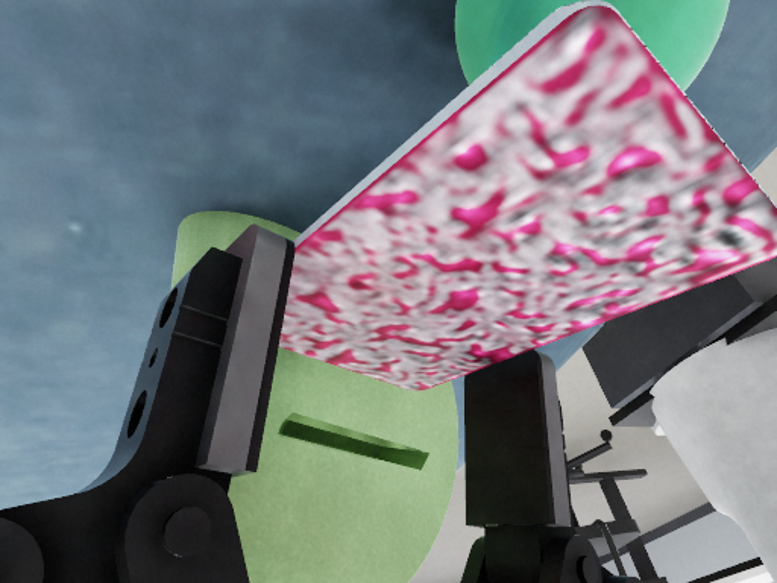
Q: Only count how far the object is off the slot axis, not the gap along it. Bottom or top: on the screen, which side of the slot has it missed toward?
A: top

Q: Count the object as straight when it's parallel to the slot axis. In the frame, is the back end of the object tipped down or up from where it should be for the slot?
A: up

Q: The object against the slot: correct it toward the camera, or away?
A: away

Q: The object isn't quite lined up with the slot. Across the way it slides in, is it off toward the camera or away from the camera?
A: toward

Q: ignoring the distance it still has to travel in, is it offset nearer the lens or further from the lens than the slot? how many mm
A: nearer the lens, 33.4 mm

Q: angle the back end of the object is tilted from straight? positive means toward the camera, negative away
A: +6.0°

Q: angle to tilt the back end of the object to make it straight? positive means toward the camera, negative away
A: -6.0°
